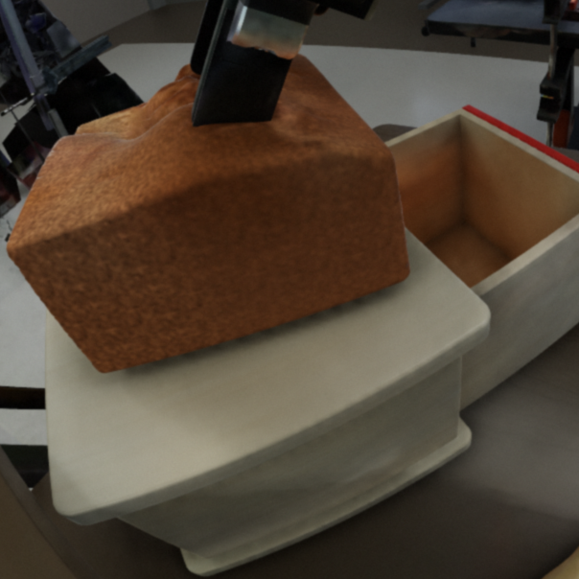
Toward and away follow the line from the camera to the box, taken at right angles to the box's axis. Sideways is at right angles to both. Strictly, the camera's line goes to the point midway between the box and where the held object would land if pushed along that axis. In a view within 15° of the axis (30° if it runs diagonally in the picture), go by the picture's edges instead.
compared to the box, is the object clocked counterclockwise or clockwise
clockwise
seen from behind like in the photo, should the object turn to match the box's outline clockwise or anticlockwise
anticlockwise
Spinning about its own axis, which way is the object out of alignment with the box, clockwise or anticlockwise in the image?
It's out clockwise.
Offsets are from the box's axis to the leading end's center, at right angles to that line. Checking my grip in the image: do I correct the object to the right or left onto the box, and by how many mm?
Left, 15 mm
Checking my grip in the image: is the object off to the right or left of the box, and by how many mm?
Right, 15 mm
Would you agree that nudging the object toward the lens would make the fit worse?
No
